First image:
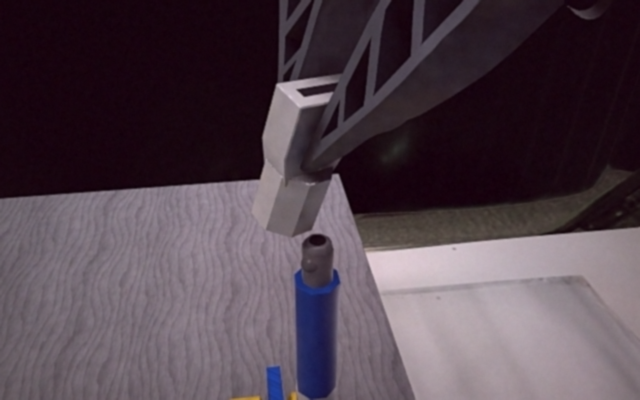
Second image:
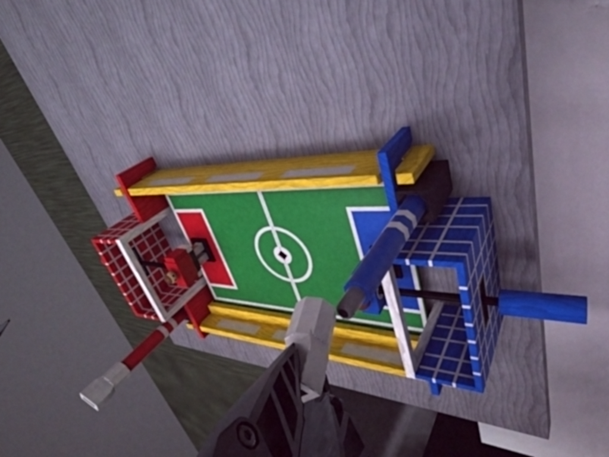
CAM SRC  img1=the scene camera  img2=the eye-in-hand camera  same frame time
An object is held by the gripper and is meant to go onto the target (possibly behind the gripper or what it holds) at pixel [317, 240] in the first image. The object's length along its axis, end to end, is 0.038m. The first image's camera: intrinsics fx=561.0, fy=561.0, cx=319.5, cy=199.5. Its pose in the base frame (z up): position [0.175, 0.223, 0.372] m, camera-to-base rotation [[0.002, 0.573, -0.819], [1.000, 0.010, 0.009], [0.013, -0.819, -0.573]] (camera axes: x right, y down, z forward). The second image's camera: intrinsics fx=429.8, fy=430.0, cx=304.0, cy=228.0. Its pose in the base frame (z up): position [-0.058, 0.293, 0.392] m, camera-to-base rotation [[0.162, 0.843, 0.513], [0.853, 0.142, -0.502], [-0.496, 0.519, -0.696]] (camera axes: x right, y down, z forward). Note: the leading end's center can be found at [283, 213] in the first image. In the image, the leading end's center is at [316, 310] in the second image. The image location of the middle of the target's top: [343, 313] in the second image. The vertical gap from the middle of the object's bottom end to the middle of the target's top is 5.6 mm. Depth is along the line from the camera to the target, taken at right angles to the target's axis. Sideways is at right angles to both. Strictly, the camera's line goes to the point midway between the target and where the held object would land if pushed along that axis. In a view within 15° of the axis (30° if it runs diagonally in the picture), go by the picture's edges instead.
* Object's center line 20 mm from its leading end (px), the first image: [303, 153]
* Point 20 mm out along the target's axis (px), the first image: [318, 174]
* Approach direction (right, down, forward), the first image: [-0.01, 0.82, 0.57]
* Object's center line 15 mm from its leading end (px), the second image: [308, 340]
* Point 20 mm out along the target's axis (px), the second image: [320, 348]
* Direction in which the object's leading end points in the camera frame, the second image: [0.23, -0.63, 0.74]
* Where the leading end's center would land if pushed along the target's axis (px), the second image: [322, 301]
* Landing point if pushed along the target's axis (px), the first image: [283, 230]

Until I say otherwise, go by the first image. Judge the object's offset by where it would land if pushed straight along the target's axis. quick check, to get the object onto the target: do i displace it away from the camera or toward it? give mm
toward the camera, 4.2 mm

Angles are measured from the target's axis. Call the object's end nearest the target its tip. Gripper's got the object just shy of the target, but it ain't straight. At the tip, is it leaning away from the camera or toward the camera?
Away

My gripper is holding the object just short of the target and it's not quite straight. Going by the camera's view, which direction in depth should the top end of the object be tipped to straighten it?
Away from the camera

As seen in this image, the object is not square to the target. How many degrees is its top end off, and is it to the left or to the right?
15 degrees, to the right
